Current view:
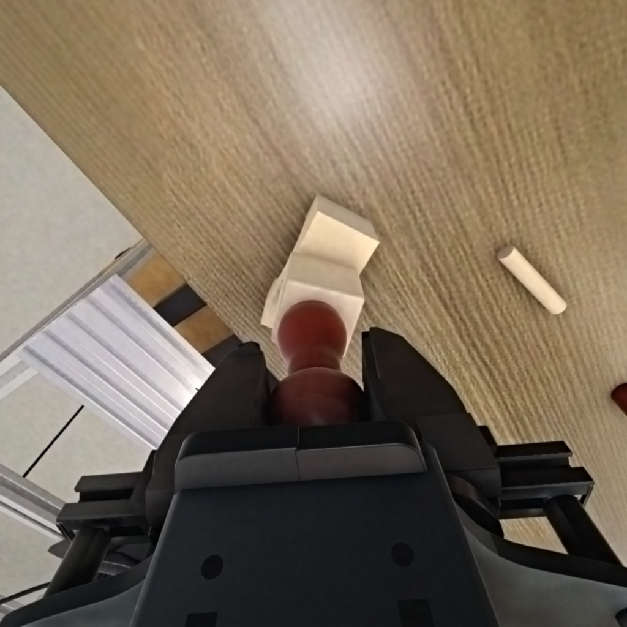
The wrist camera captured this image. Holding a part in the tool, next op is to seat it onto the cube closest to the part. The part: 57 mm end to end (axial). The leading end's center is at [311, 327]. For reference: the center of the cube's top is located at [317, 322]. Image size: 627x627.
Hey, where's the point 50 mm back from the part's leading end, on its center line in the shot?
[318, 425]
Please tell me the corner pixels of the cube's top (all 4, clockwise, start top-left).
[286, 279], [367, 299], [343, 360], [269, 343]
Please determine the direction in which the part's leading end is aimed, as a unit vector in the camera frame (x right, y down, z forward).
[-0.04, -0.46, 0.88]
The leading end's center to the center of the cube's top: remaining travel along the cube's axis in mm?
2.3 mm
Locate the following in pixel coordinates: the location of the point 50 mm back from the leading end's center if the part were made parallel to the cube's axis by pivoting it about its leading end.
[309, 432]
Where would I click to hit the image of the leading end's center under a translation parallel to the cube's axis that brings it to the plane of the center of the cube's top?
[311, 324]
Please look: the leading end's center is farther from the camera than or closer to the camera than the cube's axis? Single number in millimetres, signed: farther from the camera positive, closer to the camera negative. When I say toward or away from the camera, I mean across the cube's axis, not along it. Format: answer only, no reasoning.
1.0
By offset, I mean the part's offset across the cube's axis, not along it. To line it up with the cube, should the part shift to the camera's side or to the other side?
the camera's side
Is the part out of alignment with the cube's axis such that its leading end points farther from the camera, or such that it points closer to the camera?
farther
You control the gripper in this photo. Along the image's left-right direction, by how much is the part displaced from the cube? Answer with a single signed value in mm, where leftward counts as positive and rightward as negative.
+2.1 mm
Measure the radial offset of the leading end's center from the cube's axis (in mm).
2.4 mm
